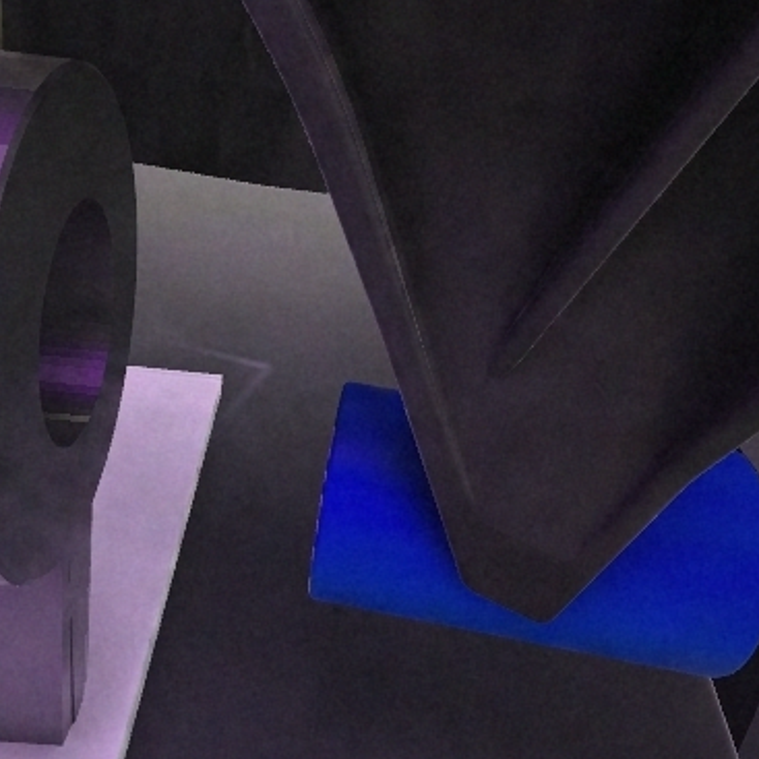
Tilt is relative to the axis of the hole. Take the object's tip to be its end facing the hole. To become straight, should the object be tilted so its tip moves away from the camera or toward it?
It should be tilted so its tip moves toward the camera.
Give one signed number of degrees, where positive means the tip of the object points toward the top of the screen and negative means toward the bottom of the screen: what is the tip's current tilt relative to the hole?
4.4
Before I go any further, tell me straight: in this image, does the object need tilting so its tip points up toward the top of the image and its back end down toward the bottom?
No
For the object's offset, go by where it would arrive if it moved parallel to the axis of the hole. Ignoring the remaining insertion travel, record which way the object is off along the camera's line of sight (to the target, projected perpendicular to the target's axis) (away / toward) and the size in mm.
Away, 11.7 mm
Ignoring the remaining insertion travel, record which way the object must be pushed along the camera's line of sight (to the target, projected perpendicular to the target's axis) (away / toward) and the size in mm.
Toward, 11.7 mm
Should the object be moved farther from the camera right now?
No
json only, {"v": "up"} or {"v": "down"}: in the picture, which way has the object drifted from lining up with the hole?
{"v": "down"}
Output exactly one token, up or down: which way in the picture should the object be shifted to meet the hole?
up
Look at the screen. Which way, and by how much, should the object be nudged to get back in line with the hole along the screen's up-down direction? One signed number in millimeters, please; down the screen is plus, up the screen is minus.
-19.9 mm
